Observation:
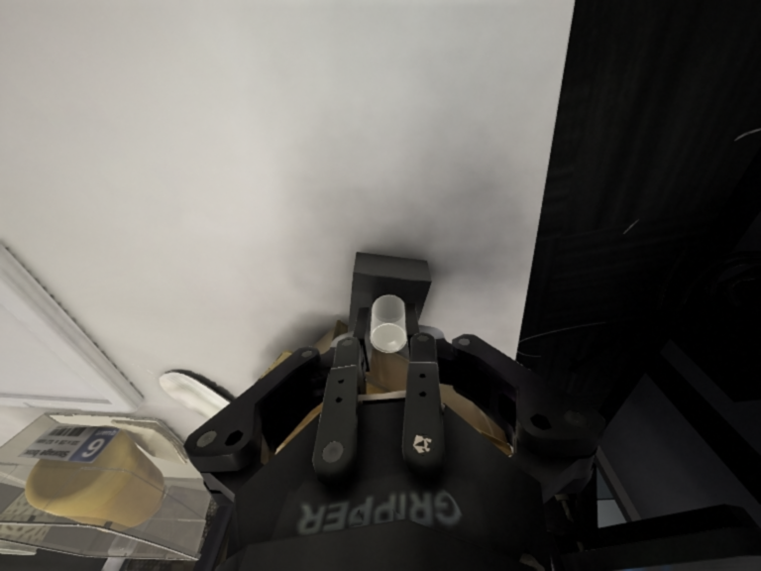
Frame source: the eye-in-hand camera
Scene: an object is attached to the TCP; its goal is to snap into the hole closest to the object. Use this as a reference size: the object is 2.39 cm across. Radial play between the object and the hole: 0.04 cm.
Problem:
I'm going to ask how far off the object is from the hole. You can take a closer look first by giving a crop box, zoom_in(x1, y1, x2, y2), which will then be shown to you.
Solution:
zoom_in(350, 270, 460, 380)
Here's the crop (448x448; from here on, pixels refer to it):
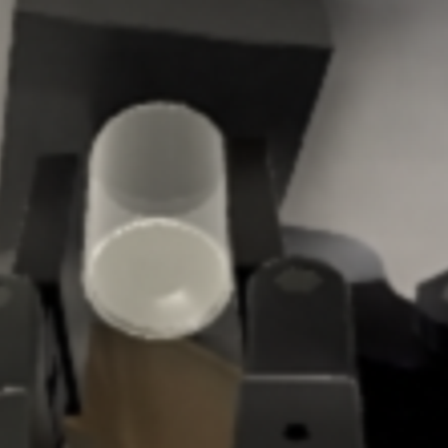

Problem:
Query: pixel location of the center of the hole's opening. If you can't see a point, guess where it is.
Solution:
(160, 152)

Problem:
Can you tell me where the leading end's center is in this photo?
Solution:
(159, 163)

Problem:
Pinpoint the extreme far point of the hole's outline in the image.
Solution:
(161, 200)

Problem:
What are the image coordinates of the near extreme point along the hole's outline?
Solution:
(159, 99)

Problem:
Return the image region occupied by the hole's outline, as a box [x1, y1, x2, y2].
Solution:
[91, 100, 230, 200]

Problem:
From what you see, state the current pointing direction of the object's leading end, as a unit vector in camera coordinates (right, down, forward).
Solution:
[0.04, -0.43, 0.90]

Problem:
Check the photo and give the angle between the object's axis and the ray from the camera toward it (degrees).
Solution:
31 degrees

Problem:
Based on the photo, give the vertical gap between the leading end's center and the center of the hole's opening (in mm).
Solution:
4.8 mm

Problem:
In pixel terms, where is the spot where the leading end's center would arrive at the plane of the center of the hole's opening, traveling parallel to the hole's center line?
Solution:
(159, 144)

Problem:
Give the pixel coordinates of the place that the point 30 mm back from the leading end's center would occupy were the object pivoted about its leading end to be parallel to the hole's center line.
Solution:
(161, 304)

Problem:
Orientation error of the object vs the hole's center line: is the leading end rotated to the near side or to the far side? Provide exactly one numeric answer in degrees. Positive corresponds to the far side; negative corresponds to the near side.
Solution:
14

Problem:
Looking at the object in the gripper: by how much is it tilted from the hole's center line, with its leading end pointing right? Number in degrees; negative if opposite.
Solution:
1

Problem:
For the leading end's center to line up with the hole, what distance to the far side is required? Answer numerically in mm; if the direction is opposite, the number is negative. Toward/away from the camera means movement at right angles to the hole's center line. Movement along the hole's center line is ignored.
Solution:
1.9
